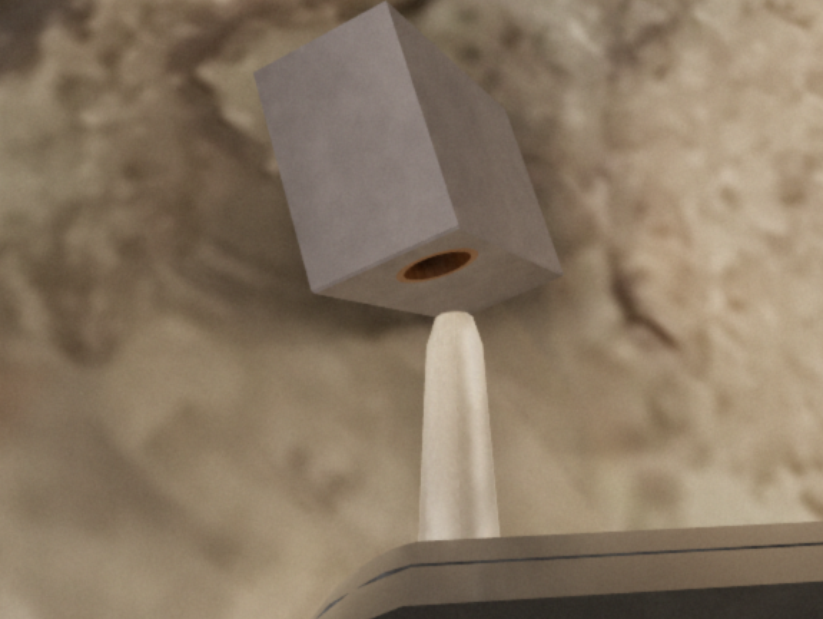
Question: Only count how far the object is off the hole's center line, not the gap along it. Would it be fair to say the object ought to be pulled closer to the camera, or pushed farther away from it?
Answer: pushed
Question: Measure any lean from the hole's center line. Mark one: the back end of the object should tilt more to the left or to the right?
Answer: right
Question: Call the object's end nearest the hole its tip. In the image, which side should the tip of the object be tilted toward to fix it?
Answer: Left
